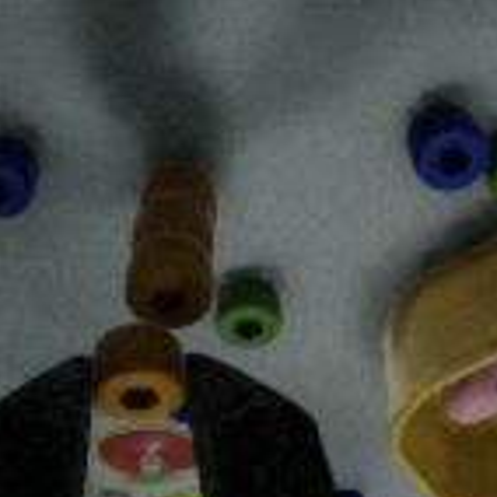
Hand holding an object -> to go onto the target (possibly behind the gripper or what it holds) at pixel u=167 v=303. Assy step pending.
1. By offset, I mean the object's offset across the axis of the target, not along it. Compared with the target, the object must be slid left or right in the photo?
Right
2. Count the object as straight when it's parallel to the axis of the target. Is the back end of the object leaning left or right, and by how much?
Right, 7°
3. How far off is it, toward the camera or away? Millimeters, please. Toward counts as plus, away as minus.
-9.3 mm
